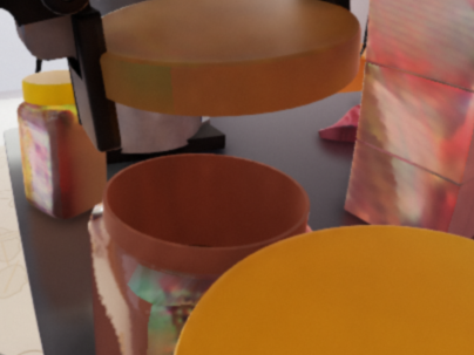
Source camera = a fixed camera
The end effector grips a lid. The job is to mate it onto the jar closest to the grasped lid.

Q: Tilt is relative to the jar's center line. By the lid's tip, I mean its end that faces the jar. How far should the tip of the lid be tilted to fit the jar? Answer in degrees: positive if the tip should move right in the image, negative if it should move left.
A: -4°
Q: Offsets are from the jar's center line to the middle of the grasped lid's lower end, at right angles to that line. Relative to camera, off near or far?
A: Near
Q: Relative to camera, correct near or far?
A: Far
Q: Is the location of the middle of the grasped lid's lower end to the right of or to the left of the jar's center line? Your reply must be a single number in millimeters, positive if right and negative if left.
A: 3.2
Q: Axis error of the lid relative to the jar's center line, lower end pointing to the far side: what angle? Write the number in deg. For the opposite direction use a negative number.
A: 10
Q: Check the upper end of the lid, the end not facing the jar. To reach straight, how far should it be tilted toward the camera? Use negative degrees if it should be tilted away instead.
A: -10°
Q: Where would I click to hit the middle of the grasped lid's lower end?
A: (222, 55)
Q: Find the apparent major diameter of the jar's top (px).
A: 208
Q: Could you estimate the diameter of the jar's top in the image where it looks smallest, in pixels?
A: 96
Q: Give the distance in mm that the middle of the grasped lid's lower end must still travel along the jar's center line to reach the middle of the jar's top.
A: 51.1 mm
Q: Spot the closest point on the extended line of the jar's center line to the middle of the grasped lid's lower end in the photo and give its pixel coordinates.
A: (212, 47)
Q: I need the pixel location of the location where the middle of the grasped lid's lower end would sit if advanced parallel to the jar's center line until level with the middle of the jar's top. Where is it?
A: (214, 212)
